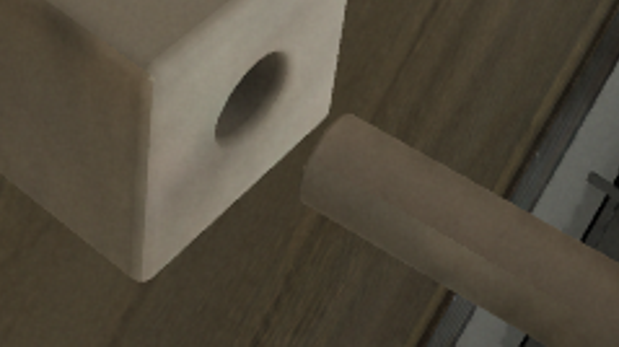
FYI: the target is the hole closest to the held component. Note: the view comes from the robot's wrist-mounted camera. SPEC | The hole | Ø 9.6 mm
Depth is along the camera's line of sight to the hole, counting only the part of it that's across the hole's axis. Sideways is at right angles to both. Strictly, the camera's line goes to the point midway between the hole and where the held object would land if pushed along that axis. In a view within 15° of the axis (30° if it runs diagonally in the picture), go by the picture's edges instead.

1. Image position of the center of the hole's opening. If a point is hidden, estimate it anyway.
(255, 101)
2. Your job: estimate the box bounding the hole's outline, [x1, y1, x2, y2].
[219, 54, 290, 147]
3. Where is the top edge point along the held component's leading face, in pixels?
(348, 112)
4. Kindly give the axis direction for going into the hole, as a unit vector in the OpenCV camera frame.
[-0.79, -0.47, 0.40]
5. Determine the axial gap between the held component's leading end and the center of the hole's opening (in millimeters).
10
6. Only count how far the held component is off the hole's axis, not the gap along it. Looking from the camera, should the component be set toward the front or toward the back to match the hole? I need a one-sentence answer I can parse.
It should be set toward the back.
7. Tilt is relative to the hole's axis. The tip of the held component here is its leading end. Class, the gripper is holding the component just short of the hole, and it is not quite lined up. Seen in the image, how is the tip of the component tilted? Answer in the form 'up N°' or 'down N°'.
down 5.1°
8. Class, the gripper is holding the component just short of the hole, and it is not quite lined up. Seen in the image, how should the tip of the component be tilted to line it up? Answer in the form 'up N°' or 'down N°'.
up 5.1°
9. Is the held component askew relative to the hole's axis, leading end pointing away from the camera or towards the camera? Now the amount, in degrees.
2.8° towards
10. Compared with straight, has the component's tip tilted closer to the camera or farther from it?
Closer to the camera.
